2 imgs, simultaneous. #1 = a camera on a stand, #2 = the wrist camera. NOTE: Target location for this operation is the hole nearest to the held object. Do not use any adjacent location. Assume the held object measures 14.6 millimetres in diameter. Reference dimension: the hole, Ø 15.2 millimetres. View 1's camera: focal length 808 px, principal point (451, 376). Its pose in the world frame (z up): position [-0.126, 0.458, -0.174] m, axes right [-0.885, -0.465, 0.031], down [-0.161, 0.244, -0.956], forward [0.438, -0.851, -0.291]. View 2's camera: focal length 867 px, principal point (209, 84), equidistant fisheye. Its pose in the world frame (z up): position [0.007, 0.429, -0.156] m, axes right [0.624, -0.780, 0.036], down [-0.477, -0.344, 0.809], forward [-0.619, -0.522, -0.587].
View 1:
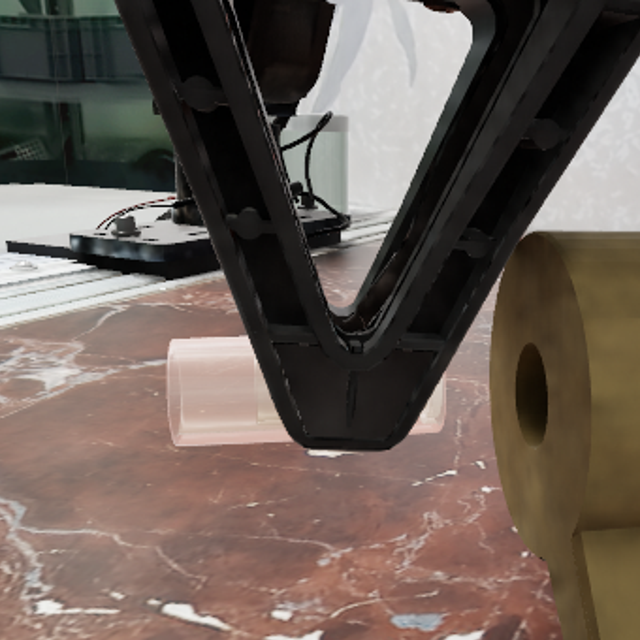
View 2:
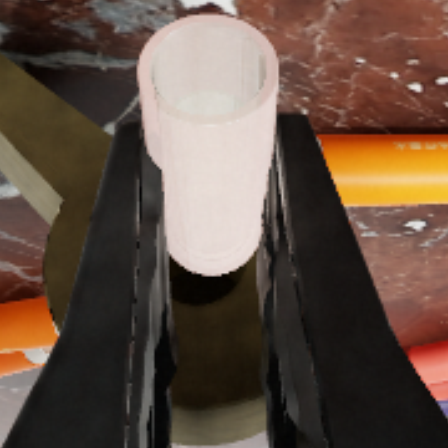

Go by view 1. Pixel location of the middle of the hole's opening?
(530, 395)

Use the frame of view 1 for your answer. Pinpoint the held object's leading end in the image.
(437, 383)

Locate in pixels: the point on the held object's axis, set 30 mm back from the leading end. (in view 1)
(218, 391)

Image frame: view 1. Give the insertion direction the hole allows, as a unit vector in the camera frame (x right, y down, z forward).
[0.98, -0.03, 0.21]

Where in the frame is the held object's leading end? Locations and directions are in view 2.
(211, 227)

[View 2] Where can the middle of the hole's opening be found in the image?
(196, 257)

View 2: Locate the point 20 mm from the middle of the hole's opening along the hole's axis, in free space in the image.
(191, 193)

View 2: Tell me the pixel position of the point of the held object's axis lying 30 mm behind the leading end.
(208, 99)

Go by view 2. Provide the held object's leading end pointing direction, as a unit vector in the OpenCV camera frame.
[0.01, 0.59, 0.81]

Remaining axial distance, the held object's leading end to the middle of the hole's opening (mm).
13 mm

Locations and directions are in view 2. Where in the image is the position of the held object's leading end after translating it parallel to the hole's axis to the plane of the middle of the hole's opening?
(213, 266)

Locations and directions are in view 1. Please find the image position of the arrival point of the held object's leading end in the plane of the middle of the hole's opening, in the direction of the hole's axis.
(526, 379)

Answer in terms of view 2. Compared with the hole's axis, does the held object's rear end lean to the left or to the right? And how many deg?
right, 1°

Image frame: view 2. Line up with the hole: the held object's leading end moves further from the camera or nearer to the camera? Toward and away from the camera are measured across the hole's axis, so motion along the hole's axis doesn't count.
further

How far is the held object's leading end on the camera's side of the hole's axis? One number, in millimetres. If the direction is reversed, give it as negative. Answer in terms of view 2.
2

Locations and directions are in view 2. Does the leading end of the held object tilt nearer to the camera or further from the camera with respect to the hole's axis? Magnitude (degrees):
0°

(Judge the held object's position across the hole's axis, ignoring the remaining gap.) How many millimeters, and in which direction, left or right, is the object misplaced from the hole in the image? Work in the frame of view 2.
2 mm, right

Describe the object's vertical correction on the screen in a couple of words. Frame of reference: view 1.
Move it down

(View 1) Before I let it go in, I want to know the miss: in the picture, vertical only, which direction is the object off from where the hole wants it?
Up
